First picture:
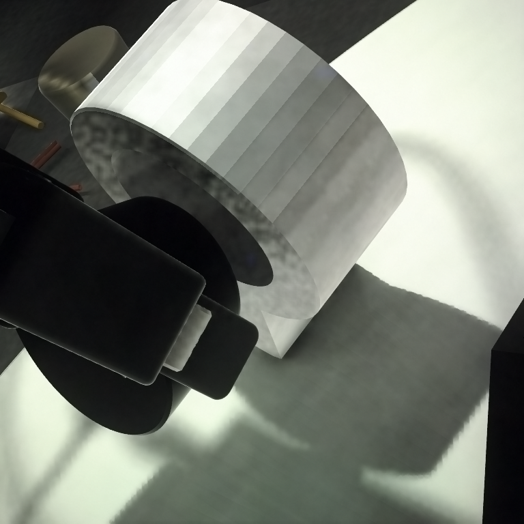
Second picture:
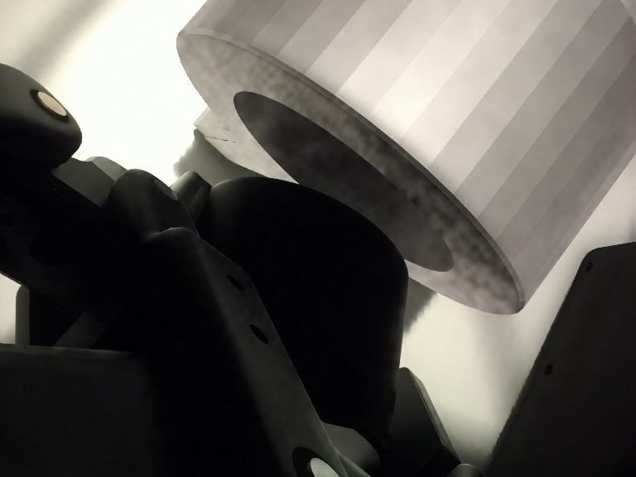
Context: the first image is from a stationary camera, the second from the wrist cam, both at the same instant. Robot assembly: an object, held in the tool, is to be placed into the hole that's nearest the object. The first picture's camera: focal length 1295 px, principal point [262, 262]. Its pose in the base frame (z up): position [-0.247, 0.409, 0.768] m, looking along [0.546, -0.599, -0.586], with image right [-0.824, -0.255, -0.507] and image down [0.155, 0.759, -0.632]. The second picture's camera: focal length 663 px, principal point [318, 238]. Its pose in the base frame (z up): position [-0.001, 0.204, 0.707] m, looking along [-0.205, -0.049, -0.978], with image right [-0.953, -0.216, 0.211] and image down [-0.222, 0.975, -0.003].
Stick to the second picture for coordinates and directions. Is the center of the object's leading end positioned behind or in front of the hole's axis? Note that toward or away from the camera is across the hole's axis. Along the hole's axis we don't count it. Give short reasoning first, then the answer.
The second picture: leading end at [305, 243], hole at [340, 186]
The first picture: leading end at [178, 269], hole at [191, 219]
Let g be the gap along the axis, d the offset away from the second picture's camera, and s the offset to the right in the second picture
s ≈ 1.8 mm
In the second picture it looks 14.3 mm out along the axis: 0.98 g + 0.22 d = 14.3
In the first picture it looks 6.0 mm across the axis (right is positive): 0.9 d + 0.43 s = 6.0
Solving: g = 13.3 mm, d = 5.8 mm
So: behind

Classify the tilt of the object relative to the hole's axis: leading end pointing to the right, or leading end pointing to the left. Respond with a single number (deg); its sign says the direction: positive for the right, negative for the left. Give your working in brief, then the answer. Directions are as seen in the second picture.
Leading end at [305, 243]
10 mm back along its center line: [287, 282]
If it were straight, that would be at [276, 279]
The difference has a component of 10.0 px to the right
At about 4.7 px/mm, that's 10.0 / 4.7 = 2.1 mm
Its back end leans asin(2.1 / 10) = 12° that way, so its leading end points to the left
So: -12

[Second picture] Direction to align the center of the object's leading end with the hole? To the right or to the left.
left

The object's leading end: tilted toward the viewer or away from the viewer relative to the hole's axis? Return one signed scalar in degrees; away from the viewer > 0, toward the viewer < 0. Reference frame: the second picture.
20

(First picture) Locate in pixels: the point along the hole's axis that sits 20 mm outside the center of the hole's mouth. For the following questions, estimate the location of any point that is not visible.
[147, 272]

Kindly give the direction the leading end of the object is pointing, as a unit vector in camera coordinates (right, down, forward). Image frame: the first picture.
[0.63, -0.49, 0.61]

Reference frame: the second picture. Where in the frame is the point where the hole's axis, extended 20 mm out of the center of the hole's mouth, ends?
[281, 260]

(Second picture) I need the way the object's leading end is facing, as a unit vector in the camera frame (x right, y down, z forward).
[0.37, -0.81, 0.45]

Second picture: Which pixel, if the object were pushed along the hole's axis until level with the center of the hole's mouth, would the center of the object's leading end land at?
[343, 196]

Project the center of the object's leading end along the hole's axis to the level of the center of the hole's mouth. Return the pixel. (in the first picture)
[207, 233]

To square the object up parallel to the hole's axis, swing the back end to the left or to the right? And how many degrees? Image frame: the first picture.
12 degrees right
